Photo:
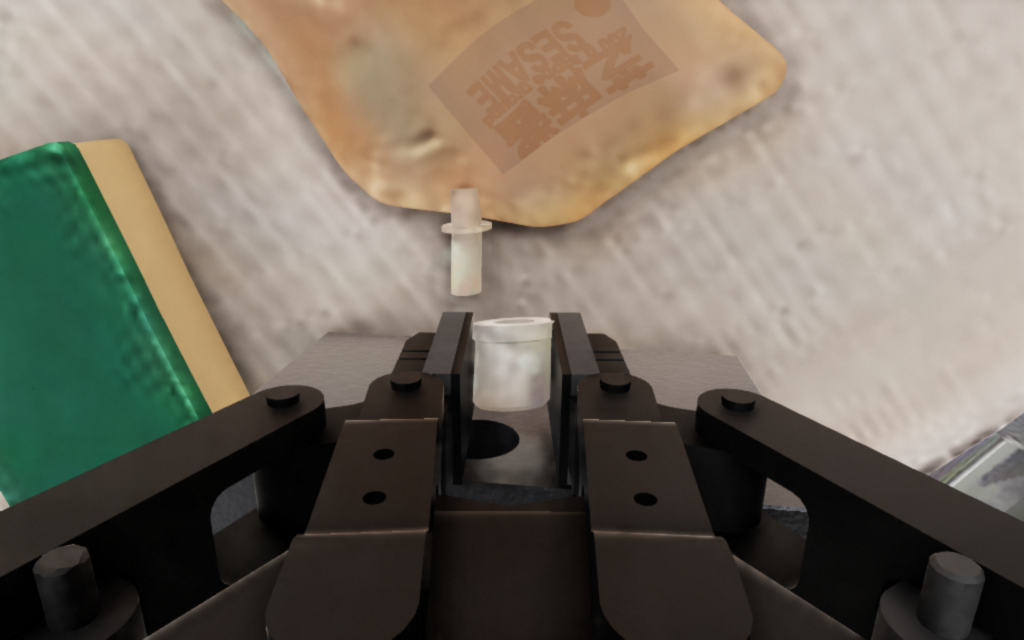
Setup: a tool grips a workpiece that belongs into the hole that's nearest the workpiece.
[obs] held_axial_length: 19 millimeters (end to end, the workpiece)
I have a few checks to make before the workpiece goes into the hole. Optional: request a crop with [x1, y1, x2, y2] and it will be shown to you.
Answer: [390, 250, 670, 530]
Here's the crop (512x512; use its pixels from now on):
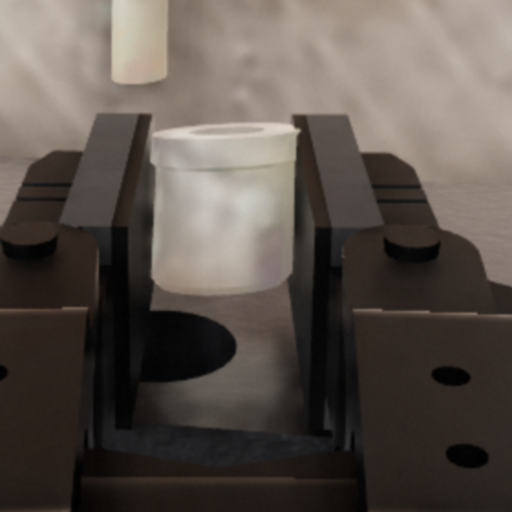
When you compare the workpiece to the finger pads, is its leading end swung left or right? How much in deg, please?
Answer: Left, 2°
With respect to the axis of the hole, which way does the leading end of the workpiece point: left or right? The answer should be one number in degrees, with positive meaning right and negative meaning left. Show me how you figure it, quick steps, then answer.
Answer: Leading end at (218, 285)
10 mm back along its center line: (222, 201)
If it were straight, that would be at (220, 205)
The difference has a component of 1.5 px right
At about 8.64 px/mm, that's 1.5 / 8.64 = 0.2 mm
Its back end leans asin(0.2 / 10) = 1° that way, so its leading end points left
Answer: -1
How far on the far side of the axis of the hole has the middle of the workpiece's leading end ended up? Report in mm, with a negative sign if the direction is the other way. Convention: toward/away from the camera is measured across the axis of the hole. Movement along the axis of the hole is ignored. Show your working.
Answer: Leading end at (218, 285), hole at (157, 344)
Gap along the axis ≈ 6.2 mm
Pushed straight in, it lands at (217, 334)
Its miss has a component of 11.0 px farther from the camera
Scale that way ≈ 3.79 px/mm
Offset = 11.0 / 3.79 = 2.9 mm
Answer: 2.9
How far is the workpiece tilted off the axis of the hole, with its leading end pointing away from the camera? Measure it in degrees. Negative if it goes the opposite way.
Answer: -12
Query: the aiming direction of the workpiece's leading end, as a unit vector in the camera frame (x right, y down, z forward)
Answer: [-0.04, 1.00, 0.08]
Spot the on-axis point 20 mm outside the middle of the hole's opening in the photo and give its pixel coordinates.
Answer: (159, 181)
